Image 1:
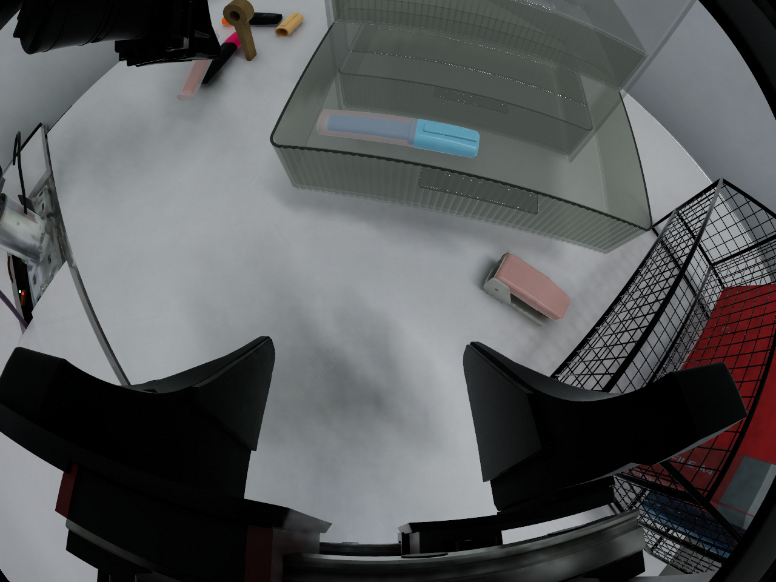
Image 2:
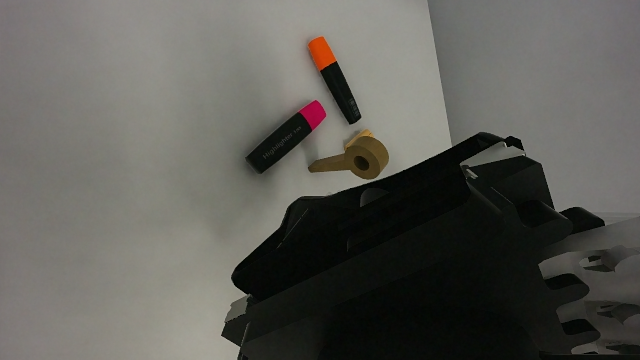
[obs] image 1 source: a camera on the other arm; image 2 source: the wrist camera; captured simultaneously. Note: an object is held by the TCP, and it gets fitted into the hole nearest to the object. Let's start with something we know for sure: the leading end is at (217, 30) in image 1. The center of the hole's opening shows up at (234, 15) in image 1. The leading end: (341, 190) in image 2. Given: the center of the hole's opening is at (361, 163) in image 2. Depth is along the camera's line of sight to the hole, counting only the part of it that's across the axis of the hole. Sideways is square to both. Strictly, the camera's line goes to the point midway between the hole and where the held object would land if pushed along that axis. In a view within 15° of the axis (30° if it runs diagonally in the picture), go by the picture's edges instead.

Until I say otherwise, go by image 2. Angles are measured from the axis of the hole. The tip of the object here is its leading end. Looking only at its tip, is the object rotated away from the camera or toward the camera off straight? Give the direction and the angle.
Toward the camera, 17°

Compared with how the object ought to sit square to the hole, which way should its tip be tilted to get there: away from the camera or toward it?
Away from the camera

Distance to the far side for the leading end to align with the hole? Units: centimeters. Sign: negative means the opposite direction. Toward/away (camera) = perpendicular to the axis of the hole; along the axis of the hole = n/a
0.16
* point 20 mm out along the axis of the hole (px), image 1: (224, 25)
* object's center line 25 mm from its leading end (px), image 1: (208, 47)
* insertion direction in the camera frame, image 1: [0.32, -0.92, 0.23]
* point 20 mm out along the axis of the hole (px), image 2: (348, 177)
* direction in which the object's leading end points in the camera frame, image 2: [0.68, -0.69, 0.26]
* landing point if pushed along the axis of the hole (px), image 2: (364, 164)
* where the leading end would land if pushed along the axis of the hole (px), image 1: (234, 14)

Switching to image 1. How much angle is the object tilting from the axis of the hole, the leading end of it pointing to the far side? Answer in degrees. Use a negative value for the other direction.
-3

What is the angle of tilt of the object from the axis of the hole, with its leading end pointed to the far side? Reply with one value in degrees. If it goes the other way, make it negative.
-3
